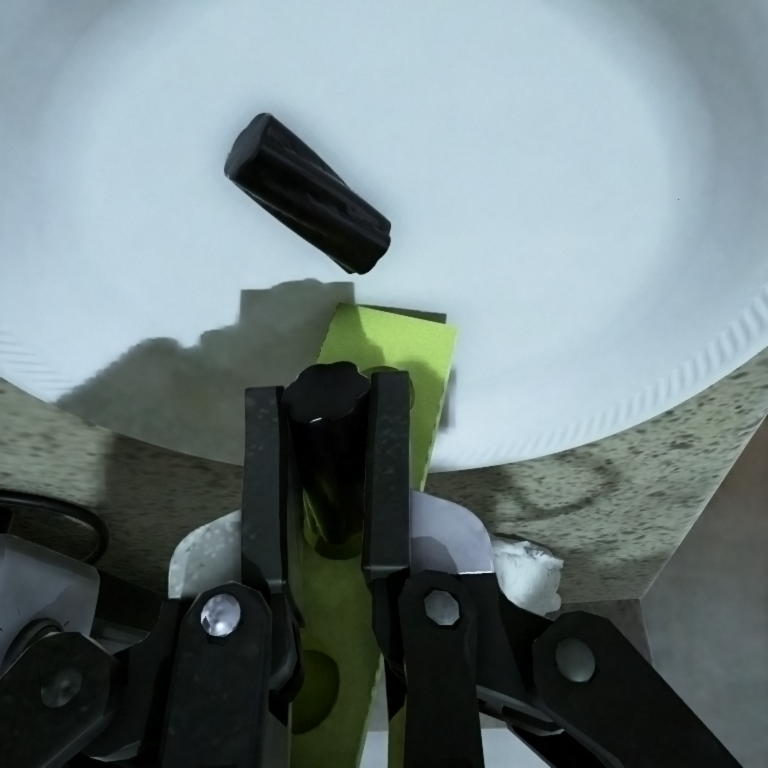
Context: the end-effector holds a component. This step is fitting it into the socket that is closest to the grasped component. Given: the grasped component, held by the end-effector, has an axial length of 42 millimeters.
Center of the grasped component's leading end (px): (344,515)
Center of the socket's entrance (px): (342,519)
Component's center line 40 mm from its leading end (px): (321,392)
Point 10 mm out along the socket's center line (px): (340,505)
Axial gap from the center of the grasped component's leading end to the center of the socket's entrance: 3.0 mm
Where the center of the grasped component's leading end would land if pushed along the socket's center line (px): (344,519)
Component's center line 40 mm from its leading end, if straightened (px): (332,438)
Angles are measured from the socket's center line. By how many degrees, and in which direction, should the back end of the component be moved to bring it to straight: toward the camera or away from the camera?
14°, toward the camera
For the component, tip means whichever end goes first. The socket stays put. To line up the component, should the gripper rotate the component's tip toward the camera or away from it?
Rotate the tip 14° away from the camera.
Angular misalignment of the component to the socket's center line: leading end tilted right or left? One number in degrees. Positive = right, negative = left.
1
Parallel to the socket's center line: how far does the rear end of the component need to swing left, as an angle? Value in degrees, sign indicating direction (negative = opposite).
-1
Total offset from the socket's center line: 0.5 mm
